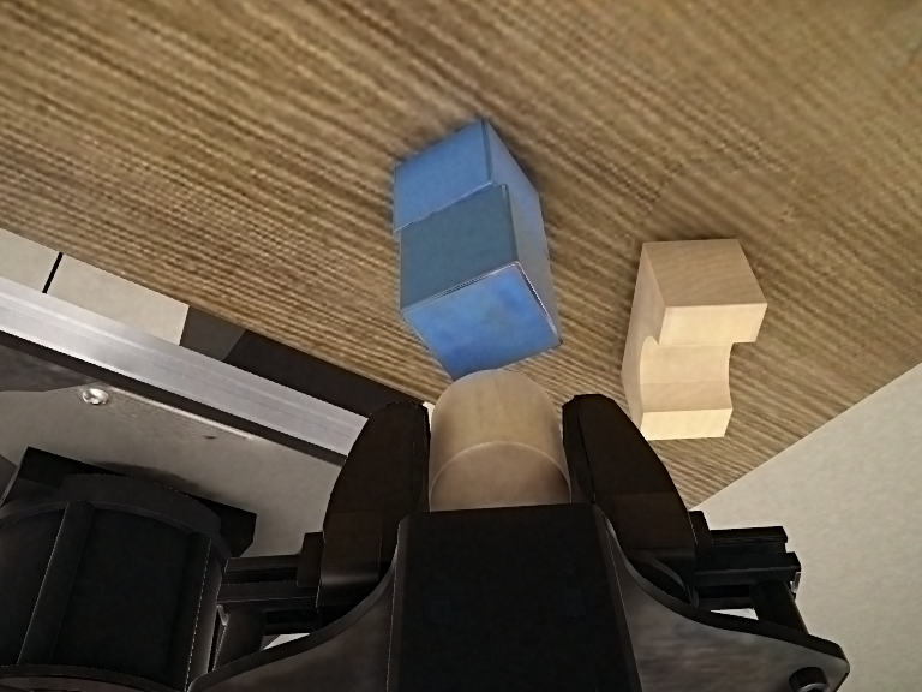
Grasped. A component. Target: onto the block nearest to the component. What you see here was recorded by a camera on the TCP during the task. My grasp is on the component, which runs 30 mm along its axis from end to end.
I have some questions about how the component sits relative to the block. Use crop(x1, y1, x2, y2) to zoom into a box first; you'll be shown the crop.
crop(230, 140, 670, 580)
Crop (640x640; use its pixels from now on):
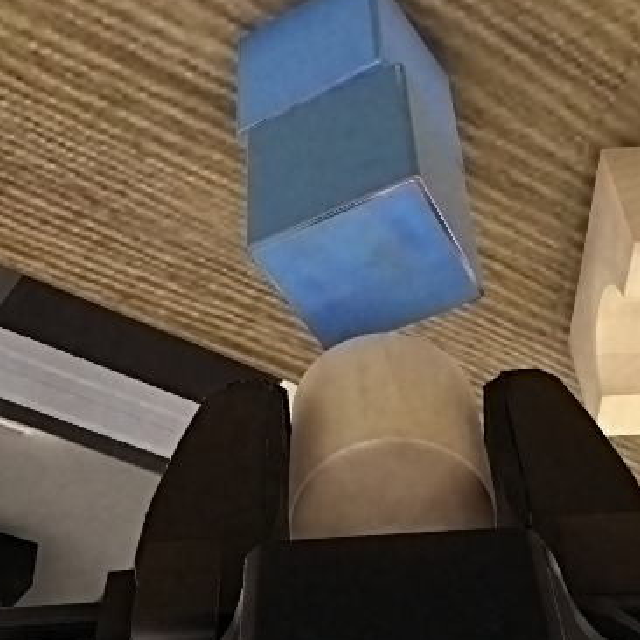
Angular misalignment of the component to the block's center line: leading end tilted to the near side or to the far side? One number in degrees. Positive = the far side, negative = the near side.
20
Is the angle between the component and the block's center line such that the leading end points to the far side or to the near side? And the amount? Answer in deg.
20 degrees to the far side
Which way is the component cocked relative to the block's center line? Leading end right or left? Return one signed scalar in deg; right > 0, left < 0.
0
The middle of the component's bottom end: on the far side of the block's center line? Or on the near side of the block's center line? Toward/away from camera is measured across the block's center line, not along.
far side
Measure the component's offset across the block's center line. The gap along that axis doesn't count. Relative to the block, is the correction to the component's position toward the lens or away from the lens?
Toward the lens
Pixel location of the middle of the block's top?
[370, 273]
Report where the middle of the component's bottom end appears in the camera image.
[383, 412]
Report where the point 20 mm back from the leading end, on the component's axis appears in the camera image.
[389, 486]
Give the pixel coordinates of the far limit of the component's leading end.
[390, 488]
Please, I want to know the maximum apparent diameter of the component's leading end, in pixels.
184
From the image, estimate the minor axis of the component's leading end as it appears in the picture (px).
156
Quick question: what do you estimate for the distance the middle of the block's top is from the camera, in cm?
19.3 cm
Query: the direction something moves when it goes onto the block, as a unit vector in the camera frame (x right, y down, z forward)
[-0.05, -0.72, 0.69]
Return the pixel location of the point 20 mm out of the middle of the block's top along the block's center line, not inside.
[379, 369]
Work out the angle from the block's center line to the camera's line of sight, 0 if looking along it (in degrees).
45
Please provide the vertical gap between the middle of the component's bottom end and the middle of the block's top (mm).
15
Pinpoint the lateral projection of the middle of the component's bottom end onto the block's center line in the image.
[376, 346]
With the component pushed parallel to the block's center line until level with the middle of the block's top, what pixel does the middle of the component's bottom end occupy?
[377, 340]
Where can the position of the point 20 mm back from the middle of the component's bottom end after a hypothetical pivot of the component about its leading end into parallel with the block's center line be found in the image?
[393, 519]
